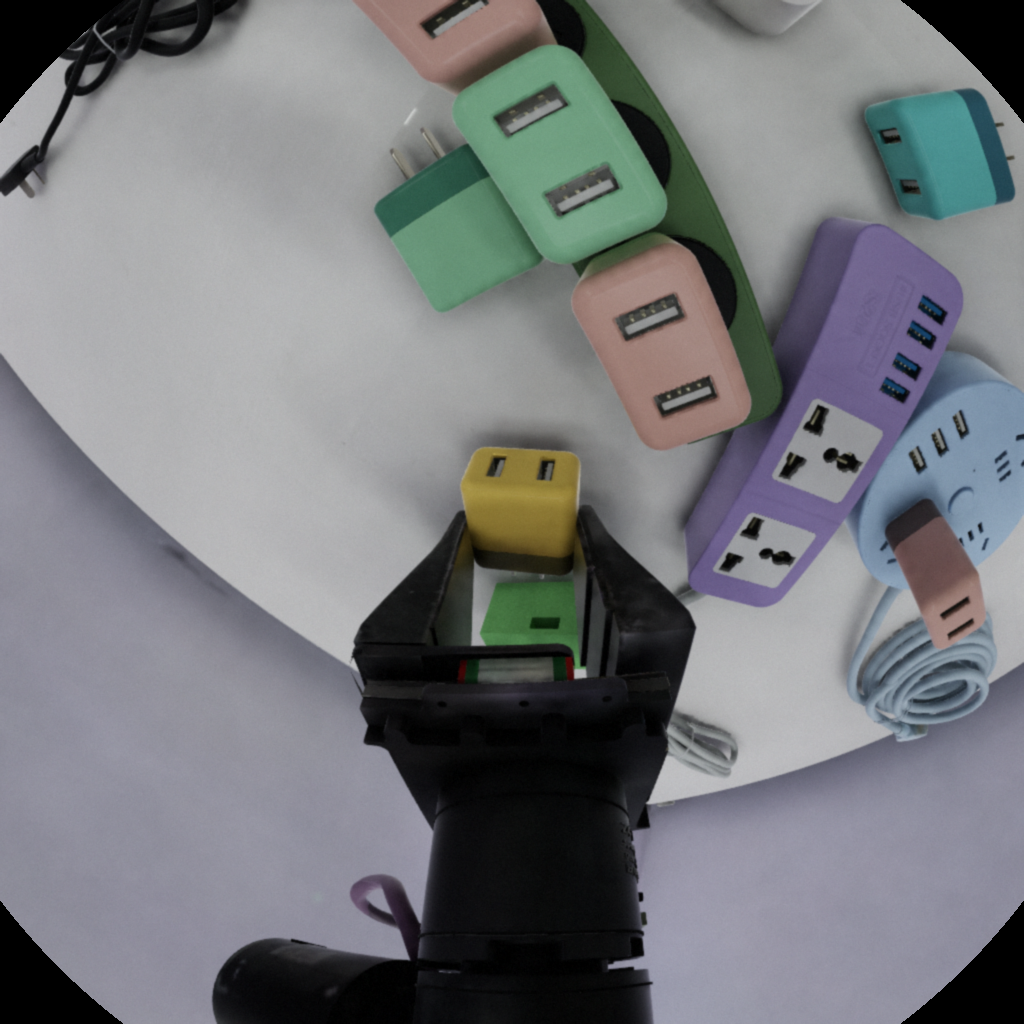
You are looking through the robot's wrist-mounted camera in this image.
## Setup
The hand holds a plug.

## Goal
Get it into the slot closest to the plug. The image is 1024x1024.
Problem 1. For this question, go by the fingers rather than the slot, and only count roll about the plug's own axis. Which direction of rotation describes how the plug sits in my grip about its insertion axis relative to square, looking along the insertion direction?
Clockwise
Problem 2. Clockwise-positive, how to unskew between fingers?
-11°
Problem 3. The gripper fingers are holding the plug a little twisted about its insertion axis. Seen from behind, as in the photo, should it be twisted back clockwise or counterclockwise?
Counterclockwise
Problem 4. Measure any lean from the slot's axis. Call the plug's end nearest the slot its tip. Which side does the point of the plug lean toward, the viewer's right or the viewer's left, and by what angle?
The viewer's left, 9°
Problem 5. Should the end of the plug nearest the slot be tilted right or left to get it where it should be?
right
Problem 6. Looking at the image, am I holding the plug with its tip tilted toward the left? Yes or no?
Yes
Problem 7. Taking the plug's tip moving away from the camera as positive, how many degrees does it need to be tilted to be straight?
-9°
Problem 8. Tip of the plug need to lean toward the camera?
Yes
